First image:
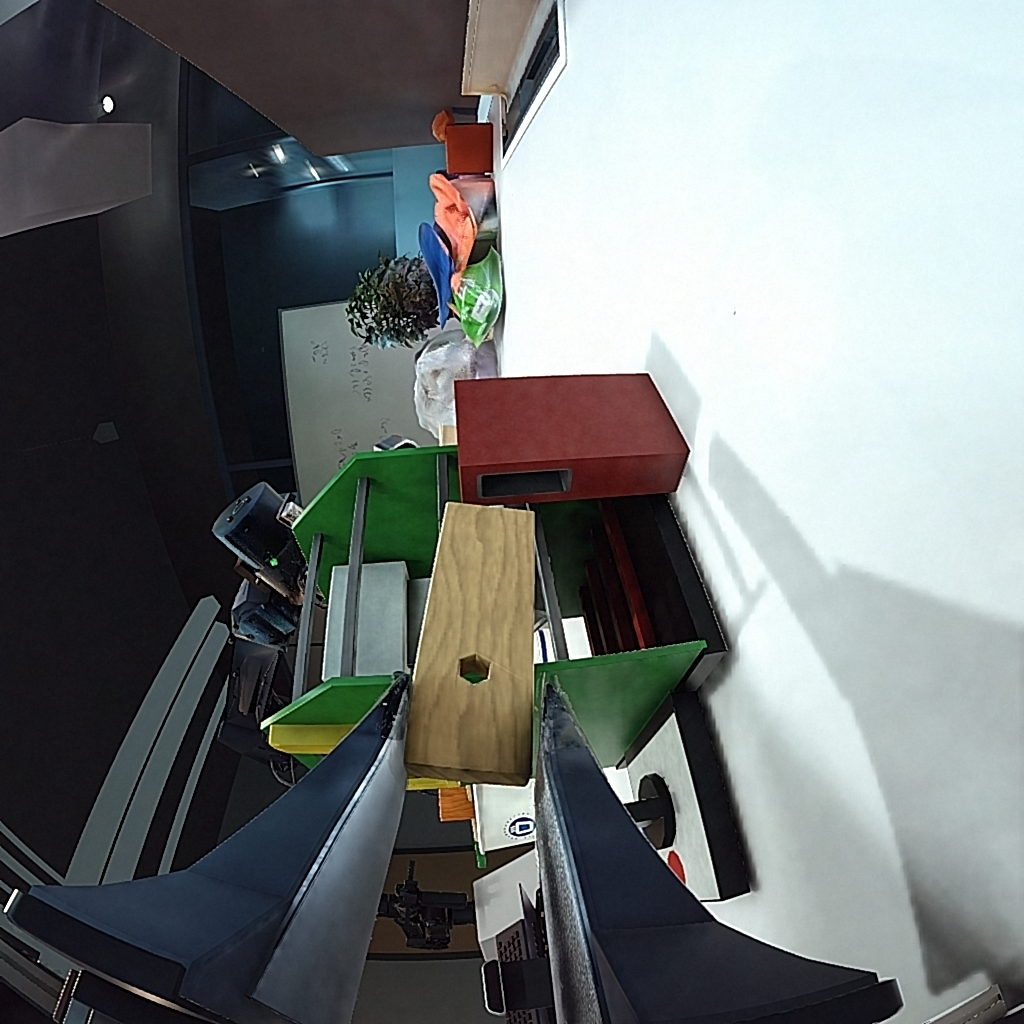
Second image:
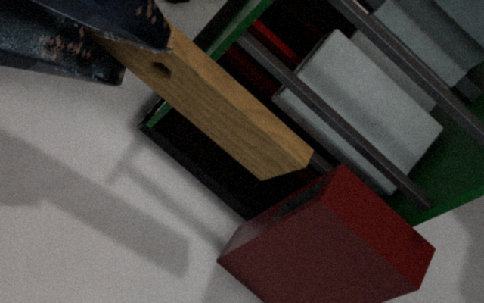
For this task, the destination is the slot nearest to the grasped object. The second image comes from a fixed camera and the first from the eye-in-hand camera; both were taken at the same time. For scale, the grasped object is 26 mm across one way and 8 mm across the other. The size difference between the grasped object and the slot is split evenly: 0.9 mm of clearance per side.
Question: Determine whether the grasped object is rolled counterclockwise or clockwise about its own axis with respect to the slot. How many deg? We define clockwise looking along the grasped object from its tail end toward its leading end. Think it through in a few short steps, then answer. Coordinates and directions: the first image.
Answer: Across its leading end, its midline runs from (446, 510) to (532, 520)
Matched to the slot, that would run from (446, 514) to (533, 516)
So it's rolled about 6° clockwise
Answer: 6° clockwise
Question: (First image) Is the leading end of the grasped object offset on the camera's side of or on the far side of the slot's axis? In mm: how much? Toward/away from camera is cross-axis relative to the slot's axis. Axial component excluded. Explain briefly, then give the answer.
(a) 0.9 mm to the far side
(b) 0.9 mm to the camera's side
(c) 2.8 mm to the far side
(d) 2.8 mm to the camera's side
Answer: The first image: leading end at (489, 515), slot at (524, 483)
The second image: leading end at (287, 166), slot at (298, 201)
Let g be the gap along the axis, d the offset away from the first image's camera, and s the offset to the right in the first image
s ≈ -12.2 mm
In the first image it looks 7.4 mm out along the axis: 0.72 g + 0.69 d + 0.04 s = 7.4
In the second image it looks 10.7 mm out along the axis: 0.97 g + 0.17 d + 0.17 s = 10.7
Solving: g = 13.7 mm, d = -2.8 mm
Answer: d
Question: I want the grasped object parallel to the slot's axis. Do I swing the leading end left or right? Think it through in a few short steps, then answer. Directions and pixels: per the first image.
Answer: Leading end at (489, 515)
50 mm back along its center line: (475, 655)
If it were straight, that would be at (508, 669)
The difference has a component of 27.9 px left
At about 4.21 px/mm, that's 27.9 / 4.21 = 6.6 mm
Its tail end leans asin(6.6 / 50) = 8° that way, so its leading end points right
Answer: Left
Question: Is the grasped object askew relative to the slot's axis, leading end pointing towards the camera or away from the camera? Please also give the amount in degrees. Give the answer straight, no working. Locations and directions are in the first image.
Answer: 9° away
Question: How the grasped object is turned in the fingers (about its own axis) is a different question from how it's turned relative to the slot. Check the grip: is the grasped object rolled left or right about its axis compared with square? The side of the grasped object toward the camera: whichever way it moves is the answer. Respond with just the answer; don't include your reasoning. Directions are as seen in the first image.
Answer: Right
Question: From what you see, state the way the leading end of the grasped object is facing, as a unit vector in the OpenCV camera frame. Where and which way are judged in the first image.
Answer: [0.03, -0.64, 0.77]
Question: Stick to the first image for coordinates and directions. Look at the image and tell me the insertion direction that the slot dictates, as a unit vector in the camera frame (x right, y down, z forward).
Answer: [-0.12, -0.74, 0.66]
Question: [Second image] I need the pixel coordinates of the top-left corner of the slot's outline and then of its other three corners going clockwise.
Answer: (283, 204), (325, 178), (314, 197), (272, 222)
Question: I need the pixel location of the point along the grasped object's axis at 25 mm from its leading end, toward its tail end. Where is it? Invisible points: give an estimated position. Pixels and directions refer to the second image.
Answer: (235, 121)
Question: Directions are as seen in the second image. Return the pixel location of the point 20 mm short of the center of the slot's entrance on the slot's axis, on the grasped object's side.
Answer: (258, 165)
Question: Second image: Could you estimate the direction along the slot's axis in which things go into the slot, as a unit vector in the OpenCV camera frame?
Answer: [0.74, 0.66, 0.14]
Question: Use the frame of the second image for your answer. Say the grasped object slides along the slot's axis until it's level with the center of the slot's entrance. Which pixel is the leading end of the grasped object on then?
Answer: (315, 192)
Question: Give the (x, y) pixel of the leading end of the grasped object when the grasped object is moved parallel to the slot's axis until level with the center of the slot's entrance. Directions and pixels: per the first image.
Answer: (485, 483)
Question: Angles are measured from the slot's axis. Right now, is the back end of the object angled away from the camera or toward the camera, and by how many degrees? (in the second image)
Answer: Toward the camera, 12 degrees
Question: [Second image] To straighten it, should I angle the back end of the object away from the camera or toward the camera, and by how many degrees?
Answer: Away from the camera, 12 degrees
